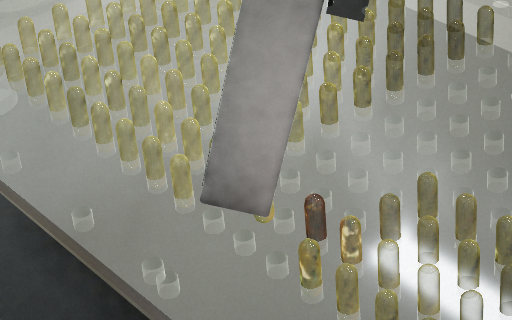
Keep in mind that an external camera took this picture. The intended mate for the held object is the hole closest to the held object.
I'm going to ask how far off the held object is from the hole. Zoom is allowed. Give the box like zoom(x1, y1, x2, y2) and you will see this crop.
zoom(210, 200, 310, 300)
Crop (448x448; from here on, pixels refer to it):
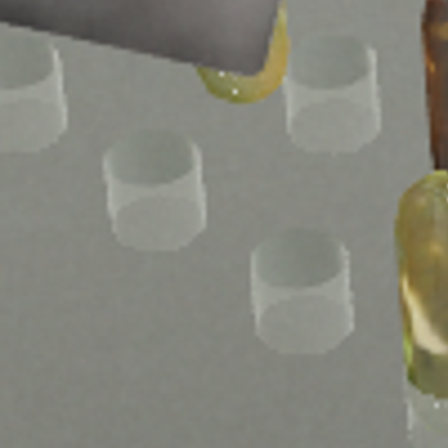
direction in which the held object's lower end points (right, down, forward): [0.11, 0.83, 0.54]
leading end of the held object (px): (246, 95)

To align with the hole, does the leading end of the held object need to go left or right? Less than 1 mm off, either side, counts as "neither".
right

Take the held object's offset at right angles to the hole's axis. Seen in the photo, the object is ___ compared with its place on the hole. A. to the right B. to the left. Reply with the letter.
B
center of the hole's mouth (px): (298, 259)
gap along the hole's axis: 13 mm
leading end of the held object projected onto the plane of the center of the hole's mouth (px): (262, 256)
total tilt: 1.6 degrees
